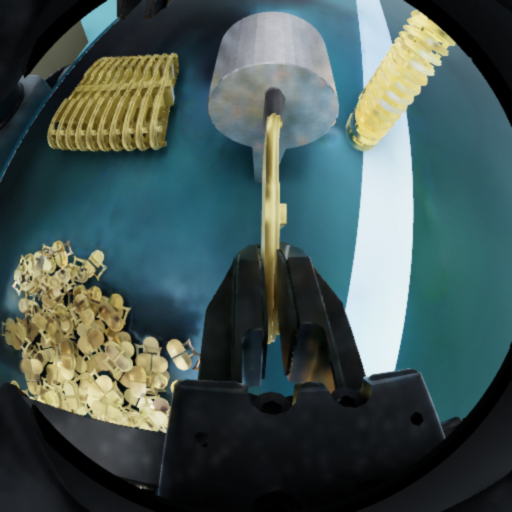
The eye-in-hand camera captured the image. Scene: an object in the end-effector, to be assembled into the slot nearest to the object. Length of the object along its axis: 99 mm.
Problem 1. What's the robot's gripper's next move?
Swing the object's tail end 12 degrees to the near side, pivoting on its leading end. Then slide it straight in.

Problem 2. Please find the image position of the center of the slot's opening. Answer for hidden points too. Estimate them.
(273, 113)

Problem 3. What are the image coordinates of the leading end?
(272, 119)

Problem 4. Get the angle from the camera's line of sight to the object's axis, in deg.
60 degrees

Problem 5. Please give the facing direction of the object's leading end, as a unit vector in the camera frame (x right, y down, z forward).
[0.02, -1.00, 0.00]

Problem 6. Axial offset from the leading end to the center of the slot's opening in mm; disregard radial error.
4 mm

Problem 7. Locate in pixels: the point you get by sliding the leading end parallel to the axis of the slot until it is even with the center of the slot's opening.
(272, 113)

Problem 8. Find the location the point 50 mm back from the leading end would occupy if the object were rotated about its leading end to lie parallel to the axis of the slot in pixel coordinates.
(271, 220)

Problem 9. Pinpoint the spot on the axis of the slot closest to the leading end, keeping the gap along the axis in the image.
(273, 119)

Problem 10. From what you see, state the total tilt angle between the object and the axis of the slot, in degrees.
12 degrees

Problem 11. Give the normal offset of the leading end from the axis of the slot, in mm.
0 mm
